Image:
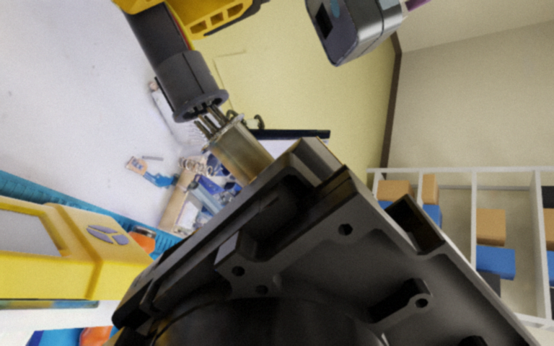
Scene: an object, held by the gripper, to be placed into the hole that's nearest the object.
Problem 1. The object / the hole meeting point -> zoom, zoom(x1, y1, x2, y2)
zoom(160, 60, 290, 190)
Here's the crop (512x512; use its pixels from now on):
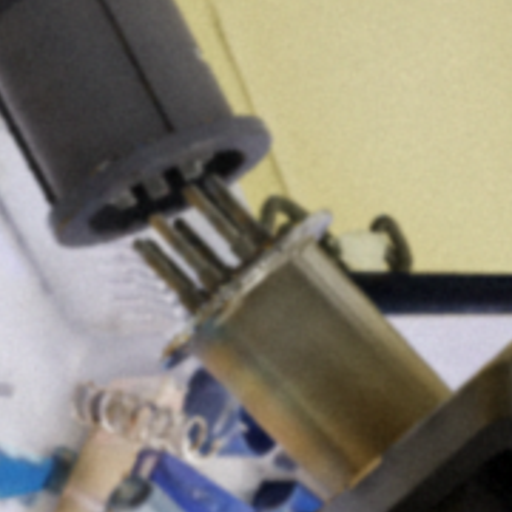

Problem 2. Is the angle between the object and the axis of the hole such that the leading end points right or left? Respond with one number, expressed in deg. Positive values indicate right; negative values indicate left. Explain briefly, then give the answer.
Leading end at [171, 210]
30 mm back along its center line: [338, 387]
If it were straight, that would be at [285, 424]
The difference has a component of 64.2 px right
At about 7.96 px/mm, that's 64.2 / 7.96 = 8.1 mm
Its tail end leans asin(8.1 / 30) = 16° that way, so its leading end points left
Final answer: -16

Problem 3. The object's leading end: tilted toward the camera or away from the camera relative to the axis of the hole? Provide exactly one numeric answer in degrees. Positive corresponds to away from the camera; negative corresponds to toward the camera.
-1

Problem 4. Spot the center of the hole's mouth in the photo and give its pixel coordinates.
[166, 192]

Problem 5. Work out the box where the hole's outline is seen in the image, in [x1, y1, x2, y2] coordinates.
[88, 151, 243, 232]

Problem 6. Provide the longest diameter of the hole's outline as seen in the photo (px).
171 px

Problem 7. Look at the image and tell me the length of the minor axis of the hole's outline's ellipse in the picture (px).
39 px

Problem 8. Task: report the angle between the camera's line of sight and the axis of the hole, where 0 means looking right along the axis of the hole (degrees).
77 deg

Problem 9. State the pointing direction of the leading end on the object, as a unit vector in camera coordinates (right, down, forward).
[-0.67, -0.73, -0.12]

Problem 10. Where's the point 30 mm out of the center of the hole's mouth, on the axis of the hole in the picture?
[279, 404]

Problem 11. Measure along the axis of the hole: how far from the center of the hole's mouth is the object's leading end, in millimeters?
2.7 mm

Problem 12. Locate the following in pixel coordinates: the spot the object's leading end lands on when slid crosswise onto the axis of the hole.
[177, 211]

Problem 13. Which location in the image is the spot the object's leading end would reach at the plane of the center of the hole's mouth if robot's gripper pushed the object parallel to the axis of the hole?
[161, 190]

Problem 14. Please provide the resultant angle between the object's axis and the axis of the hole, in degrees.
16 deg
